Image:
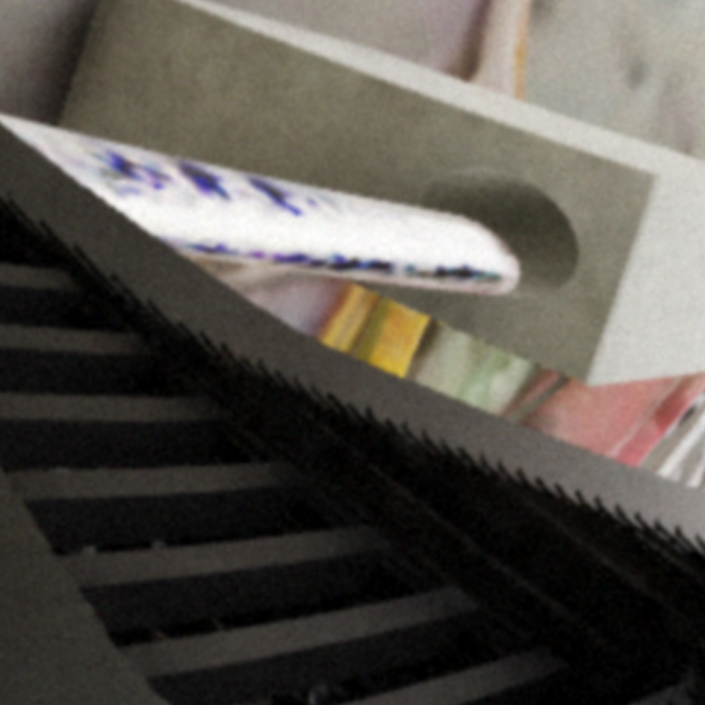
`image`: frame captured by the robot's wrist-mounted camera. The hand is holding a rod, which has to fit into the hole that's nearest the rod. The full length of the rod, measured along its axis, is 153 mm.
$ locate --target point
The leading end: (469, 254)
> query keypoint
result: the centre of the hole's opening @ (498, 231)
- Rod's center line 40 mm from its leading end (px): (164, 201)
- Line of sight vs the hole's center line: 28°
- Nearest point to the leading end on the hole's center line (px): (474, 229)
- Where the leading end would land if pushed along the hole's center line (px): (493, 255)
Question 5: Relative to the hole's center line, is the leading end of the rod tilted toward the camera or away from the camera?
Toward
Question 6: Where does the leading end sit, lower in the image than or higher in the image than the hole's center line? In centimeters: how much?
Lower, 0.2 cm
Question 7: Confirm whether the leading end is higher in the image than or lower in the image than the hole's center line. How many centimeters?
Lower, 0.2 cm
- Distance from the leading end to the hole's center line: 0.2 cm
